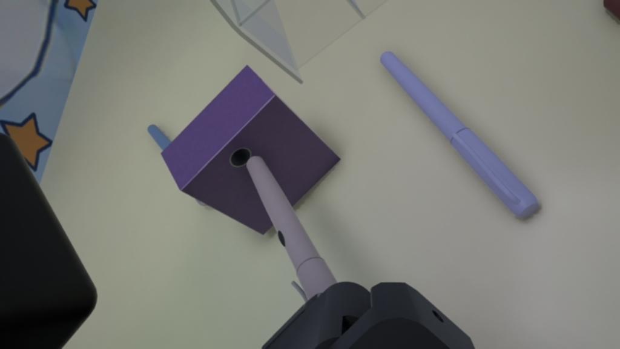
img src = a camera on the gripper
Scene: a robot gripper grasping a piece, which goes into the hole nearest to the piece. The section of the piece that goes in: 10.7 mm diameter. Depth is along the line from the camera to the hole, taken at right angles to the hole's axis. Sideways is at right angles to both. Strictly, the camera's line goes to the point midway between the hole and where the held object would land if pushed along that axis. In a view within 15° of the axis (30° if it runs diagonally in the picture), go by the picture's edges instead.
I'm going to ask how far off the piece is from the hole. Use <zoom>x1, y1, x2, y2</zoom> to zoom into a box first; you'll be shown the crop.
<zoom>220, 120, 320, 220</zoom>
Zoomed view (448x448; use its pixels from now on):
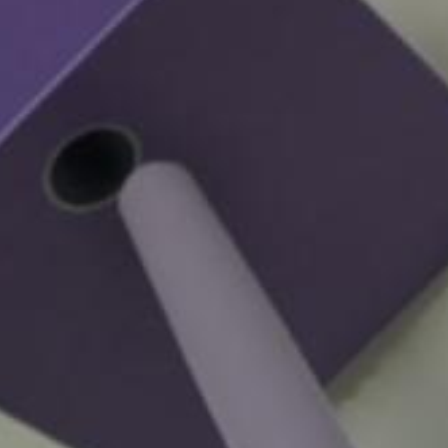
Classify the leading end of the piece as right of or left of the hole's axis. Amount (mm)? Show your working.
Leading end at (153, 188), hole at (93, 167)
Gap along the axis ≈ 7.6 mm
Pushed straight in, it lands at (127, 153)
Its miss has a component of 36.5 px right
Scale that way ≈ 7.93 px/mm
Offset = 36.5 / 7.93 = 4.6 mm
Final answer: Right, 4.6 mm
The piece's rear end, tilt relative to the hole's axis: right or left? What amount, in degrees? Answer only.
Left, 5°
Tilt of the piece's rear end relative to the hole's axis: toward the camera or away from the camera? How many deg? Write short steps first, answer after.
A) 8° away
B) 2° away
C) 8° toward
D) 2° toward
If it were straight, the piece would be seen about 45° from end-on
It's seen about 37° from end-on
Its rear end leans 45 - 37 = 8° toward the camera, so its leading end points away from the camera
Final answer: C
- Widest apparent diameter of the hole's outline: 94 px
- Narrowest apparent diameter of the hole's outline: 68 px
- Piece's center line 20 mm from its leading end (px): (200, 278)
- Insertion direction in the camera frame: [-0.50, -0.59, 0.63]
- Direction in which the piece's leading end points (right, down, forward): [-0.37, -0.55, 0.75]
